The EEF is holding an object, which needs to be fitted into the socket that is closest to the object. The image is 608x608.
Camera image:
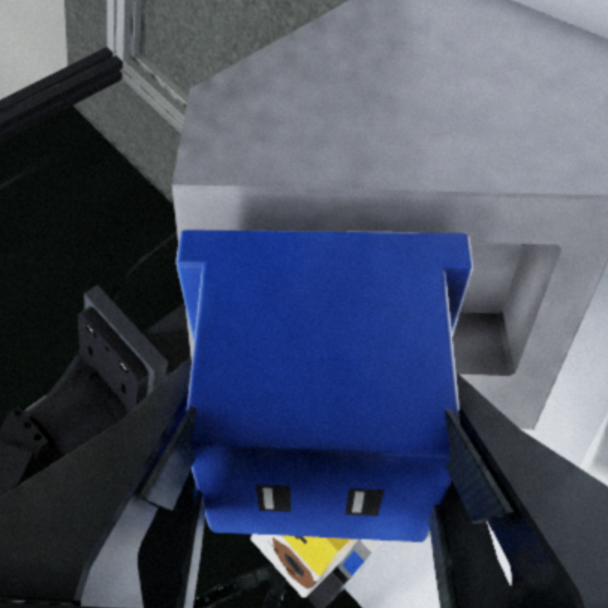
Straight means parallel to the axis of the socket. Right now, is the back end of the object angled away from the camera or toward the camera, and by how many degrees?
Away from the camera, 8 degrees

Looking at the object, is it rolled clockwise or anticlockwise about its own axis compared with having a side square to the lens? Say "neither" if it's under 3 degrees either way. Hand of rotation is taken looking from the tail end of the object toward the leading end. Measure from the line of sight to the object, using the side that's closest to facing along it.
neither

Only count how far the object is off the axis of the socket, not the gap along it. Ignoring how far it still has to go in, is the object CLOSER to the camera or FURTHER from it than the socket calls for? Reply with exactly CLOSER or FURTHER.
CLOSER

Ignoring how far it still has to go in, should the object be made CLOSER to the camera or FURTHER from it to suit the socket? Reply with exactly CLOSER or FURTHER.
FURTHER

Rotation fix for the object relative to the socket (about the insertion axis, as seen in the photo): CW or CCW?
CW

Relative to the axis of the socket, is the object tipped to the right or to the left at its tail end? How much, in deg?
1 degree left

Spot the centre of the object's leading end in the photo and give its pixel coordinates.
(320, 293)

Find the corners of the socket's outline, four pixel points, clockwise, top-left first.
(301, 237), (563, 244), (514, 376), (295, 367)

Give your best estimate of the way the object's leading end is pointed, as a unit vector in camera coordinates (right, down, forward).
[0.07, -0.81, 0.58]

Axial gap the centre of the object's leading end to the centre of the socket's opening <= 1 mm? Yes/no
no

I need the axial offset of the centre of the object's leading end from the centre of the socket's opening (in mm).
13.4

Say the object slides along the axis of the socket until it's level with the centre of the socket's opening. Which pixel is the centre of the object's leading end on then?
(319, 248)

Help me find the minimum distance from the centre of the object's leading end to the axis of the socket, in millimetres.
31.5
